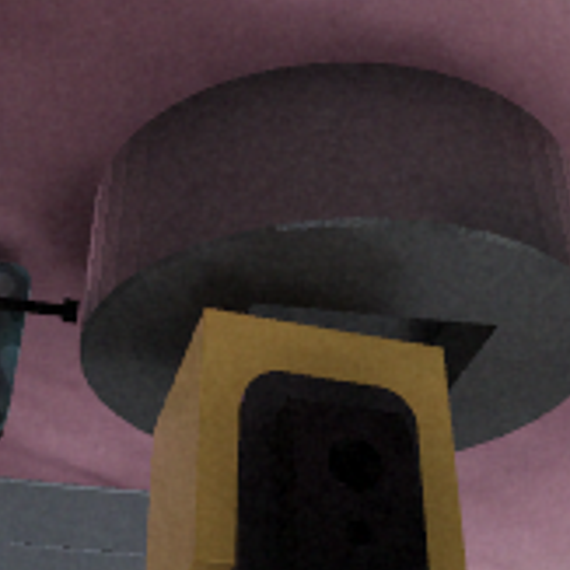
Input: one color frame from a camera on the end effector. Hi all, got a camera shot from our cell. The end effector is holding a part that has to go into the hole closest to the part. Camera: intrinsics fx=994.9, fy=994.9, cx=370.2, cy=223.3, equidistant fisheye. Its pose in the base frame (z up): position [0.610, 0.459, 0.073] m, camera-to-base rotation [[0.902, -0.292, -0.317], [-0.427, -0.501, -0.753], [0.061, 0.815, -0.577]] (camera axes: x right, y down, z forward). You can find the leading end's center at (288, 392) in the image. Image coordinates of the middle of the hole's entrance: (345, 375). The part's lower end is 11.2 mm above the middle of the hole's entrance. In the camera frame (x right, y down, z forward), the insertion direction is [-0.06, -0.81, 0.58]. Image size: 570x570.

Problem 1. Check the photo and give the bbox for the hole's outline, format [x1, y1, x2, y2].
[212, 303, 498, 430]
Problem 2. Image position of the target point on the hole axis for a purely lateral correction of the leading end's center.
(348, 438)
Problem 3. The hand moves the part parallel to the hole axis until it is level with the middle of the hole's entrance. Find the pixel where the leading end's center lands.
(287, 323)
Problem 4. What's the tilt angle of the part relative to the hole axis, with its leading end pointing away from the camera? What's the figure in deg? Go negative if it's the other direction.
4
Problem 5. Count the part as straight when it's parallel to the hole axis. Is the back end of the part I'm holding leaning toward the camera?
Yes.
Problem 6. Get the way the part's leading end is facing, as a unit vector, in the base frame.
[-0.03, -0.07, -1.00]
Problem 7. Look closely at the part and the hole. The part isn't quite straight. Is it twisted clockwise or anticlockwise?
clockwise
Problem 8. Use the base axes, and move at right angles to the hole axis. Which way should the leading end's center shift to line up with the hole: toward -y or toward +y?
-y
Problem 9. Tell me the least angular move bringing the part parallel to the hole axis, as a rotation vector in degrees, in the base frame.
[4, -1, 0]
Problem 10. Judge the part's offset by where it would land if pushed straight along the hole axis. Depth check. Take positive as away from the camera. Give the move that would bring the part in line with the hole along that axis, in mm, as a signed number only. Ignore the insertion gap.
+17.8
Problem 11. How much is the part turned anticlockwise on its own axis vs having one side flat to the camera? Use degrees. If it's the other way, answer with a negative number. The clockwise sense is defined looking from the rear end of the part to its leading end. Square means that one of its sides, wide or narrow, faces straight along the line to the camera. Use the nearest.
-18
